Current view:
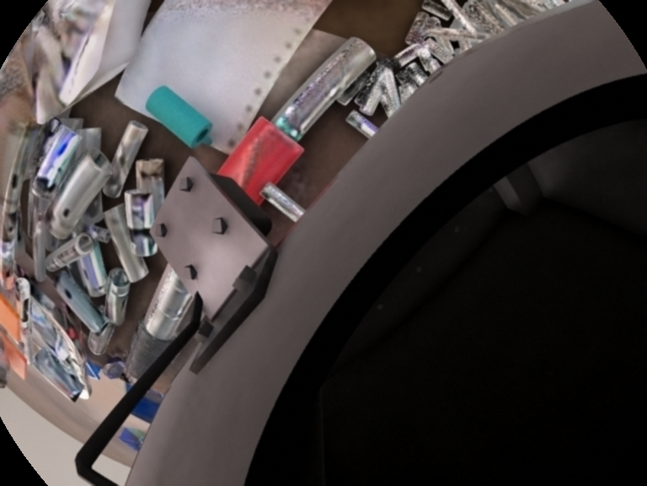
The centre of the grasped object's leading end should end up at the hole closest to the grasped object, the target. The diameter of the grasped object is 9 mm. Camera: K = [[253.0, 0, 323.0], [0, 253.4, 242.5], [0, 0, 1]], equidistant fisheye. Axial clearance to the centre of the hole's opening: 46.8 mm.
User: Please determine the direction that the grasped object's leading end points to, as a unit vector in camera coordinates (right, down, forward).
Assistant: [-0.73, -0.58, -0.35]
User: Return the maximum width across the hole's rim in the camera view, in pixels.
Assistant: 18 px
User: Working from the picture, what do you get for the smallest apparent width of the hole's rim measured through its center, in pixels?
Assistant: 5 px
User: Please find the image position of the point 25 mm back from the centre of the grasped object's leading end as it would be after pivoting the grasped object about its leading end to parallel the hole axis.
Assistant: [297, 215]
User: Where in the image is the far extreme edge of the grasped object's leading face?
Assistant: [264, 187]
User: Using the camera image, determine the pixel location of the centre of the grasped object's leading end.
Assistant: [264, 187]
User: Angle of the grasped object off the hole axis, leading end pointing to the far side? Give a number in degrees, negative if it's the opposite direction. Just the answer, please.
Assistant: -1
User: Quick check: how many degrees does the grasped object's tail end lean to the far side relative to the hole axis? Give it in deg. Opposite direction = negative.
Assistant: +1
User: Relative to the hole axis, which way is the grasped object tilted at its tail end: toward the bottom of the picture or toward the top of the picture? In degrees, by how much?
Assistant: up, 1°
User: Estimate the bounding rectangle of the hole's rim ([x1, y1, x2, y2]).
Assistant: [195, 128, 208, 142]
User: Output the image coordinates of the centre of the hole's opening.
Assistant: [202, 135]
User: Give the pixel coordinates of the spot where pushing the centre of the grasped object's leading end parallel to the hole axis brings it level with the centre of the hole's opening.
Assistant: [203, 136]
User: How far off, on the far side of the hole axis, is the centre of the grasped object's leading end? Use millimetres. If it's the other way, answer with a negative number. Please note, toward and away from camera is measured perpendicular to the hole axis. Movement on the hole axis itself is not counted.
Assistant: +2
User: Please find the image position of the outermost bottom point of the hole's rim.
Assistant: [196, 142]
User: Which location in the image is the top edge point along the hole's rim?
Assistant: [207, 128]
